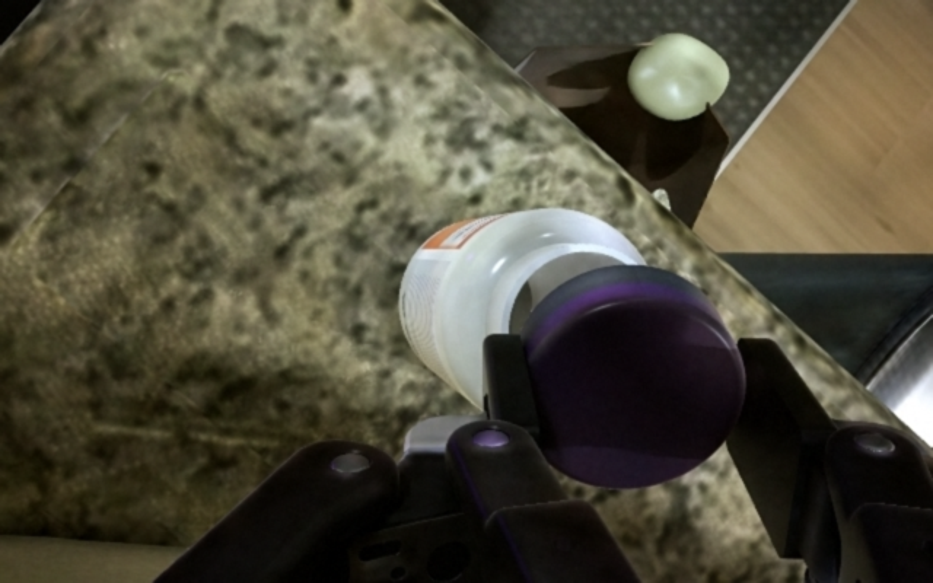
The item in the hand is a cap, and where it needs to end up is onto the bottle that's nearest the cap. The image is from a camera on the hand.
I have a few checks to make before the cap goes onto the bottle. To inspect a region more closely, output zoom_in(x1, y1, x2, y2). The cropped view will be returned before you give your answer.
zoom_in(410, 140, 790, 520)
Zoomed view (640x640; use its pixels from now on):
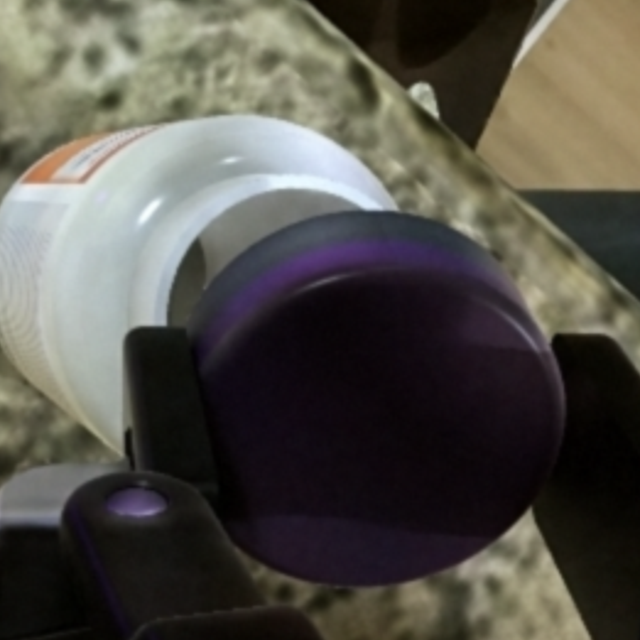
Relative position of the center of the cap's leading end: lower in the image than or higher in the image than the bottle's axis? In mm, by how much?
3.7 mm lower
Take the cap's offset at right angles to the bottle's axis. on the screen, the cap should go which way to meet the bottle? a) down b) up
b
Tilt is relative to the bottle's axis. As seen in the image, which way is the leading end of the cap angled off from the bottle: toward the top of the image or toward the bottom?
top
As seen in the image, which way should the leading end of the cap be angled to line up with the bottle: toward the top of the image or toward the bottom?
bottom
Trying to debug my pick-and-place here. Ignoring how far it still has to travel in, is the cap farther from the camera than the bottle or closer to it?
Farther
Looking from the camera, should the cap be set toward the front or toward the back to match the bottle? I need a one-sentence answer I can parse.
It should be set toward the front.
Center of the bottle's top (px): x=295, y=319
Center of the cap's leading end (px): x=353, y=371
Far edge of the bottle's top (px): x=426, y=359
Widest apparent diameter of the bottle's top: 290 px
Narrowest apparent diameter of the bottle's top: 275 px
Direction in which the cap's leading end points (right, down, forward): [-0.02, -0.44, 0.90]
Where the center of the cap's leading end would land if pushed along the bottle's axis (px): x=312, y=358
